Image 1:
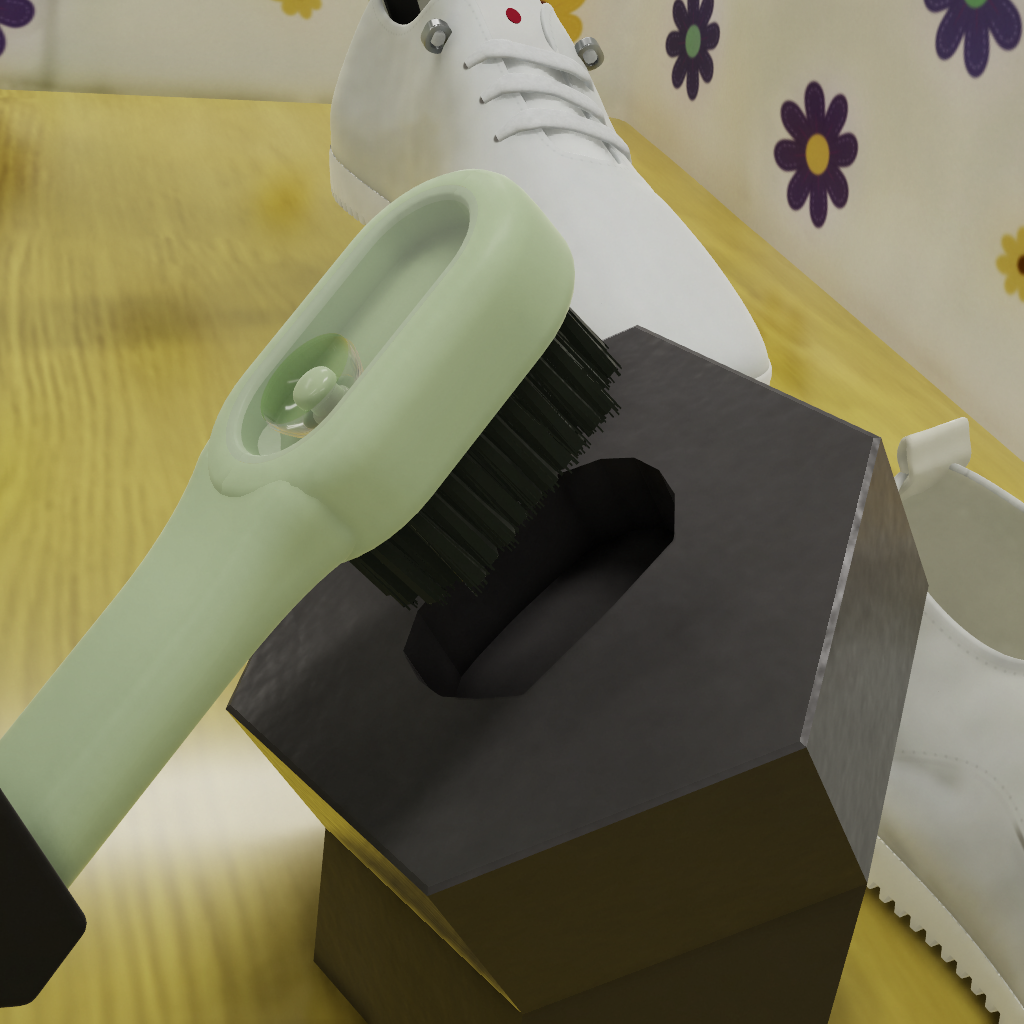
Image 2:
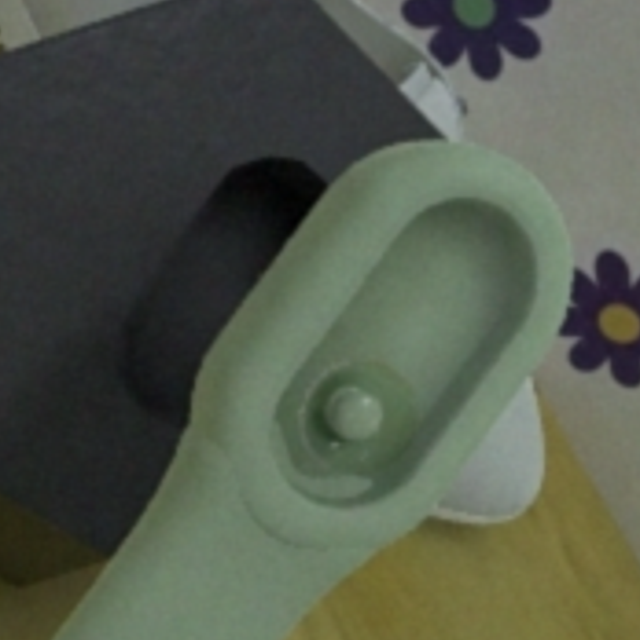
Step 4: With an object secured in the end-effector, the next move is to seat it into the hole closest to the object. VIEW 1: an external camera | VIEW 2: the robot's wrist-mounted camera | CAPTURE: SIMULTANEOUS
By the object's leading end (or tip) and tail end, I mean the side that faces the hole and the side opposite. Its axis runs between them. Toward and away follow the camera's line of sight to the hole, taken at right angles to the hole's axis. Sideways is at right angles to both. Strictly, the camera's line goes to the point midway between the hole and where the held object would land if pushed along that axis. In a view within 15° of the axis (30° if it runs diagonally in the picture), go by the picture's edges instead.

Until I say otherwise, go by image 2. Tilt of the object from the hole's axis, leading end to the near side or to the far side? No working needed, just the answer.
far side
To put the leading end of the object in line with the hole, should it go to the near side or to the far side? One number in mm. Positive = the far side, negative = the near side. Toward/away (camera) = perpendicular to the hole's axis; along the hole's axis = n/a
-4.3
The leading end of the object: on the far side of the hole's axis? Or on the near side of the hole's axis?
far side
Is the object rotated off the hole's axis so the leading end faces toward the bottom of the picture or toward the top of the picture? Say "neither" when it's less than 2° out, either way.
up
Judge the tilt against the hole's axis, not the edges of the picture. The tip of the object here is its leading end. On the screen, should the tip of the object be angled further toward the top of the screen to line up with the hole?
No
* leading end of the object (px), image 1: (506, 477)
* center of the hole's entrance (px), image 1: (543, 574)
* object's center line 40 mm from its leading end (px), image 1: (353, 324)
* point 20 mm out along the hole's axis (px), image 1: (502, 501)
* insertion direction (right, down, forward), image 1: [0.36, 0.64, 0.68]
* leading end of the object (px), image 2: (328, 315)
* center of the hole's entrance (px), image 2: (239, 293)
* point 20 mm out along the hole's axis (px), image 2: (287, 302)
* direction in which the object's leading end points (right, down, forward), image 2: [-0.35, -0.20, 0.92]
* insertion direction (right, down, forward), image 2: [-0.57, -0.14, 0.81]
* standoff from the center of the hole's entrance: 27.7 mm
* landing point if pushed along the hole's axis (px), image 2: (258, 301)
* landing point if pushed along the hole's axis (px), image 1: (563, 580)
